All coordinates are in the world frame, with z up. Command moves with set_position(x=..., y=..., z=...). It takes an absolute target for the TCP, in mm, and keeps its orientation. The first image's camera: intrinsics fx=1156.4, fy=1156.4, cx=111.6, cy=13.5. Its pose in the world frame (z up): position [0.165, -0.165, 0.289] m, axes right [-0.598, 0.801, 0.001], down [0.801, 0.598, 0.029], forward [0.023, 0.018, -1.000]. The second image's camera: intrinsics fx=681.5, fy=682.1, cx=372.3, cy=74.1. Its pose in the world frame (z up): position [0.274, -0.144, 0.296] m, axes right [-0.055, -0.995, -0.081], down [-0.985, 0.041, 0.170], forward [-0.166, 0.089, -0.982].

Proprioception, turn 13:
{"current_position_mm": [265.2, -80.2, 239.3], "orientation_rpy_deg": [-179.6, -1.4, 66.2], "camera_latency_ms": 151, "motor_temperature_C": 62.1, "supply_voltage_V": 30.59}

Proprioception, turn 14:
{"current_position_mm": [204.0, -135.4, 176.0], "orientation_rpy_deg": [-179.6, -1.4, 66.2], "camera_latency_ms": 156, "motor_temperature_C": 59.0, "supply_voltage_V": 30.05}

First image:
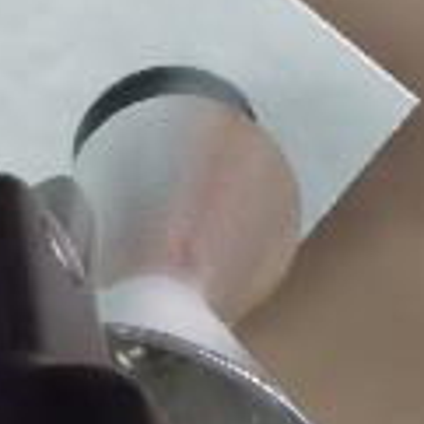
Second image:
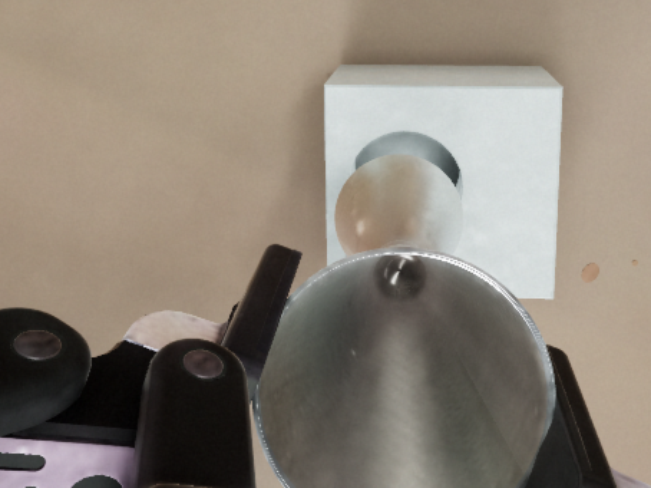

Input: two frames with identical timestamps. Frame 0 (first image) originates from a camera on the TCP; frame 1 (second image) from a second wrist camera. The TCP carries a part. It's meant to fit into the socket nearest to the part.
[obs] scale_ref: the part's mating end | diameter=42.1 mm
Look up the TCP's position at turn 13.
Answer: [265.2, -80.2, 239.3]

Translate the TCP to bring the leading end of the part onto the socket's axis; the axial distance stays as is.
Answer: set_position(x=202.4, y=-136.2, z=176.0)

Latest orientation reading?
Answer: [-179.6, -1.4, 66.2]
